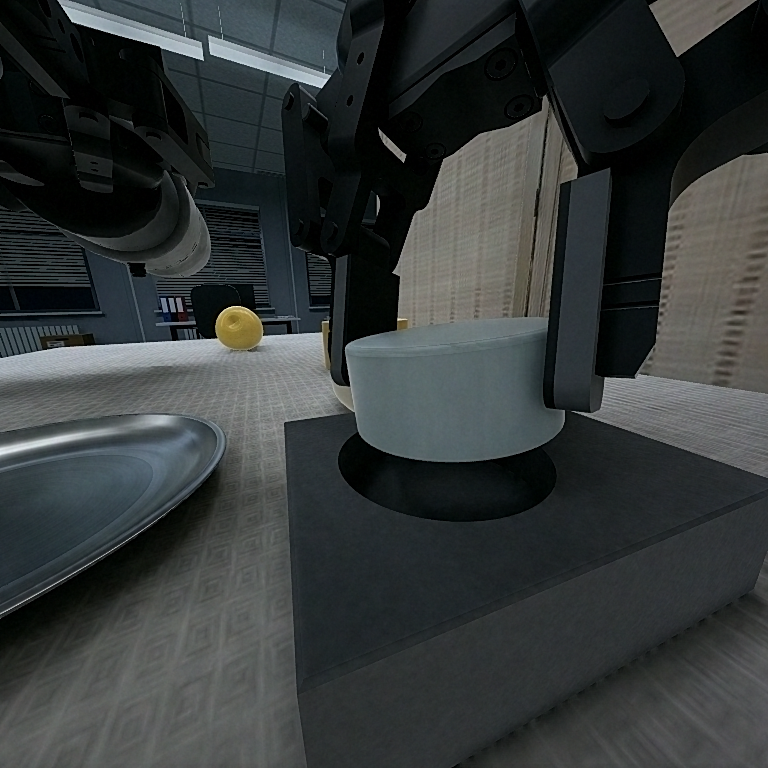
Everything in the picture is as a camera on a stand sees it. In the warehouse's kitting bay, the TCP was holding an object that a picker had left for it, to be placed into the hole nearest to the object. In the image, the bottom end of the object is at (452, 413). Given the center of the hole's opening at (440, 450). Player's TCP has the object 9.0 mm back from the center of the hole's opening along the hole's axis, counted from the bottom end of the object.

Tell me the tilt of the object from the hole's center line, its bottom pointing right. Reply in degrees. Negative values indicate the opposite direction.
6
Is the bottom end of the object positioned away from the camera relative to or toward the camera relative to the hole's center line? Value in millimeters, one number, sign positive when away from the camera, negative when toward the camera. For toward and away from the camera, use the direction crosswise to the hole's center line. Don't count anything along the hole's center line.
5
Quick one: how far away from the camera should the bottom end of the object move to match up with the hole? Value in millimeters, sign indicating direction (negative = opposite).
-5
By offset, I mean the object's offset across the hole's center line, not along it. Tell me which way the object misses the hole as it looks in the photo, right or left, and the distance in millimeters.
Right, 3 millimeters
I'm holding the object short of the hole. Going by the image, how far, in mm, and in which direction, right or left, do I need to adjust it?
3 mm, left
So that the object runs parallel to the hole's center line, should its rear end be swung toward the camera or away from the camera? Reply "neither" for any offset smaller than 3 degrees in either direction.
neither
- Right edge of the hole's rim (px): (550, 458)
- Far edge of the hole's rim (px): (442, 415)
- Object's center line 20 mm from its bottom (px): (446, 339)
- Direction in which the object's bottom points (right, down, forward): [0.13, 0.96, 0.25]
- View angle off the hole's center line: 63 degrees
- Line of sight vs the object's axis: 69 degrees
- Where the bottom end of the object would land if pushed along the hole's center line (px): (451, 443)
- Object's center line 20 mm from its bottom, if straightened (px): (454, 338)
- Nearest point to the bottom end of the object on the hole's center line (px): (440, 418)
